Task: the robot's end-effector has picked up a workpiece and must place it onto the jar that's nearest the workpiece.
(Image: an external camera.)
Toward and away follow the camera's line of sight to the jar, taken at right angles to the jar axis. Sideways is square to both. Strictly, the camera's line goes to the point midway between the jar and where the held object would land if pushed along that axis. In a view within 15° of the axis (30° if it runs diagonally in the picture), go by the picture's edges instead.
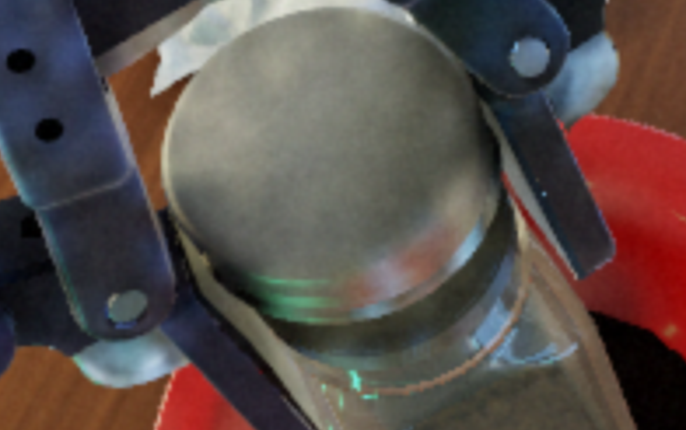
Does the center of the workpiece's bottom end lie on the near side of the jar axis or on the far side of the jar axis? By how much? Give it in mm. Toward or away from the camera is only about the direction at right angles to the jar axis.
Far side, 3.5 mm
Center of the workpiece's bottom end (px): (340, 177)
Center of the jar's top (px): (367, 225)
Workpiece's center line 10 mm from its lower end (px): (317, 143)
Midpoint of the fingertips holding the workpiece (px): (437, 325)
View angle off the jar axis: 35.4 degrees
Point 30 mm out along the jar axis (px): (290, 112)
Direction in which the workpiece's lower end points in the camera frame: [0.24, 0.50, 0.83]
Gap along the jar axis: 8.6 mm
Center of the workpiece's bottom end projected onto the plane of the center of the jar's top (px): (360, 207)
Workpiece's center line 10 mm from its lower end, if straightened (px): (315, 140)
